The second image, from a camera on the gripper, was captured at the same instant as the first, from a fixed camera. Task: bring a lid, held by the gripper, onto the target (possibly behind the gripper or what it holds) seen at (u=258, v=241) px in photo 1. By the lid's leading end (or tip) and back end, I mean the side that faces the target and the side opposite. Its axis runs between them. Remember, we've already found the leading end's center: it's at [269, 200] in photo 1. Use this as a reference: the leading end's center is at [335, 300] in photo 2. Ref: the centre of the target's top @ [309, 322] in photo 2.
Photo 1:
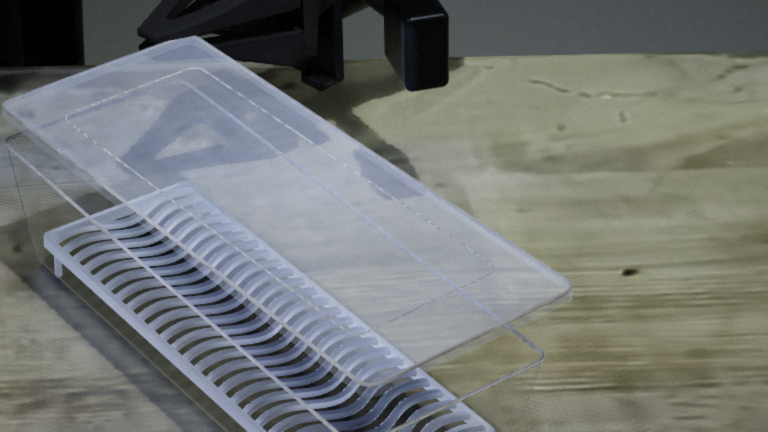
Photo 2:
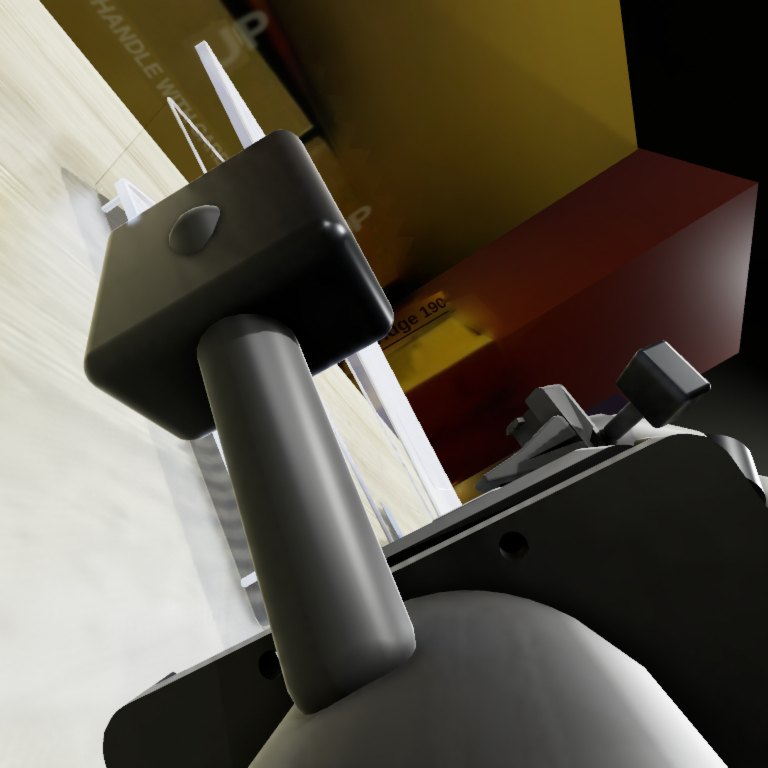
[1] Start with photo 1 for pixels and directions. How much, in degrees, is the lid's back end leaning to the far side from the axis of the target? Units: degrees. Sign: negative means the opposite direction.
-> 1
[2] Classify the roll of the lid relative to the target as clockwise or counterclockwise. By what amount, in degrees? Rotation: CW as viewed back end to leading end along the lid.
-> 0°
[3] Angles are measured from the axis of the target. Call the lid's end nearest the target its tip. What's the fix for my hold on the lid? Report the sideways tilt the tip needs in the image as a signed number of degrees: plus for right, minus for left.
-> -3°
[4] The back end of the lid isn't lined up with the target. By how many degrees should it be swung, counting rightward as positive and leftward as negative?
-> +3°
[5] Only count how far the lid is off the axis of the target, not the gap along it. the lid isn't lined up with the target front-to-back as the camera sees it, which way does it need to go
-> forward, toward the camera
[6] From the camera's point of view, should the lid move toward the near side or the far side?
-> Toward the near side.
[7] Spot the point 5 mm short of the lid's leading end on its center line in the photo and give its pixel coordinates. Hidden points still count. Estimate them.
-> [268, 190]
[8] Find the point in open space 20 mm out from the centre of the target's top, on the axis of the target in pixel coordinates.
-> [259, 204]
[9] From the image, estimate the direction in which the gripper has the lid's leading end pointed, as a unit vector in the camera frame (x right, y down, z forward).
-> [0.01, 0.84, 0.55]
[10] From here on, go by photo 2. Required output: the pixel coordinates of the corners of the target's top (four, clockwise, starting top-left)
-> [164, 90], [263, 206], [450, 548], [414, 585]
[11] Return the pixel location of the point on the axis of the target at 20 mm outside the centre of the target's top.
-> [339, 302]
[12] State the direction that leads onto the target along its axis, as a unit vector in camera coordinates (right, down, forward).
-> [-0.85, 0.52, 0.11]
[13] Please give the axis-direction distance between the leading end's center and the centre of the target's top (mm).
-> 19.1
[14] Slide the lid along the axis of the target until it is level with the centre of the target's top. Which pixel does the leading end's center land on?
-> [305, 320]
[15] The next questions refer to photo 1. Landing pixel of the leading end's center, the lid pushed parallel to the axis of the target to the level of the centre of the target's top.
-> [268, 235]
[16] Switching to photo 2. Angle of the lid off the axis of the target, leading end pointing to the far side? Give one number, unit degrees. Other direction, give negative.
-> 0
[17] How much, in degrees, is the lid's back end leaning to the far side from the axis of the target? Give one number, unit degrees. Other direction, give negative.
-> 0
